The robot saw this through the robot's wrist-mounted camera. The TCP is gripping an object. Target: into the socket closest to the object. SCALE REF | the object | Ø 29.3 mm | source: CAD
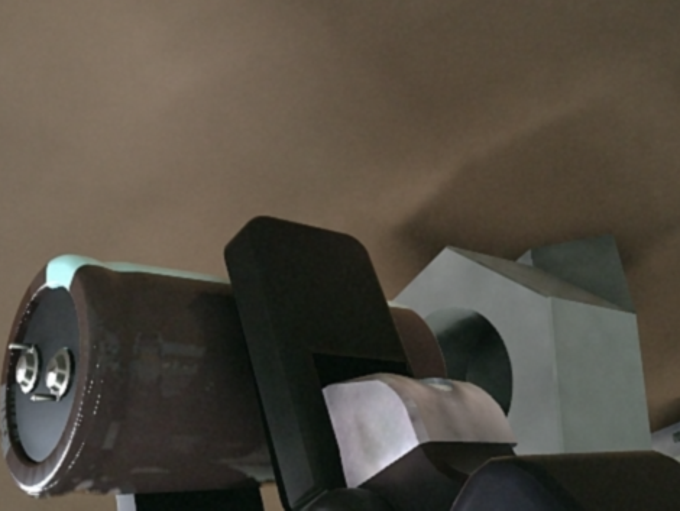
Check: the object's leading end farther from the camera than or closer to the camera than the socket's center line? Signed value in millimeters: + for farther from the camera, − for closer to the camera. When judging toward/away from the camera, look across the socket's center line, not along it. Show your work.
Leading end at [384, 387], socket at [451, 380]
Gap along the axis ≈ 32.4 mm
Pushed straight in, it lands at [503, 396]
Its miss has a component of 52.4 px closer to the camera
Scale that way ≈ 3.94 px/mm
Offset = 52.4 / 3.94 = 13.3 mm
Answer: -13.3
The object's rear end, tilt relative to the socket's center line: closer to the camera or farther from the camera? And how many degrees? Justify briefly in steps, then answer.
Leading end at [384, 387]
50 mm back along its center line: [117, 374]
If it were straight, that would be at [115, 367]
The difference has a component of 2.5 px closer to the camera
At about 3.37 px/mm, that's 2.5 / 3.37 = 0.7 mm
Its rear end leans asin(0.7 / 50) = 1° that way, so its leading end points farther from the camera
Answer: 1 degree closer
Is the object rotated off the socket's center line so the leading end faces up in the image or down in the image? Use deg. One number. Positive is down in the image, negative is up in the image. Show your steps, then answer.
Leading end at [384, 387]
50 mm back along its center line: [117, 374]
If it were straight, that would be at [115, 367]
The difference has a component of 6.7 px down in the image
At about 7.87 px/mm, that's 6.7 / 7.87 = 0.9 mm
Its rear end leans asin(0.9 / 50) = 1° that way, so its leading end points up in the image
Answer: -1
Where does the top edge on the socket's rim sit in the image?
[454, 305]
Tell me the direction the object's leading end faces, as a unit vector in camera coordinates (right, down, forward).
[0.76, 0.21, 0.61]
